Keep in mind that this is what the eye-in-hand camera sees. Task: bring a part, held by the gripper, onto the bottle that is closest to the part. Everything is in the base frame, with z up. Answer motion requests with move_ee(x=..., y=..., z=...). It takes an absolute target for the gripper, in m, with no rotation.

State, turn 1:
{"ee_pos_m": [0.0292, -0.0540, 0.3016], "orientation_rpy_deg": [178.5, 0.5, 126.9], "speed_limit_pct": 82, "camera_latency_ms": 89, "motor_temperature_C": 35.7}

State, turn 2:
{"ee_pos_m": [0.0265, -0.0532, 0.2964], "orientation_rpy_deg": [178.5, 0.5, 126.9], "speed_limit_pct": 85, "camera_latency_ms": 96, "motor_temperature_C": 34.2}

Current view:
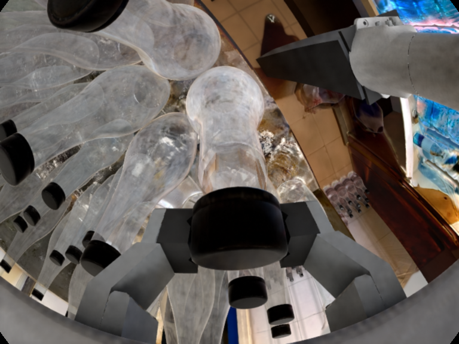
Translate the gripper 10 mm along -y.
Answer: move_ee(x=0.0265, y=-0.0632, z=0.2964)

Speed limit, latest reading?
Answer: 85%
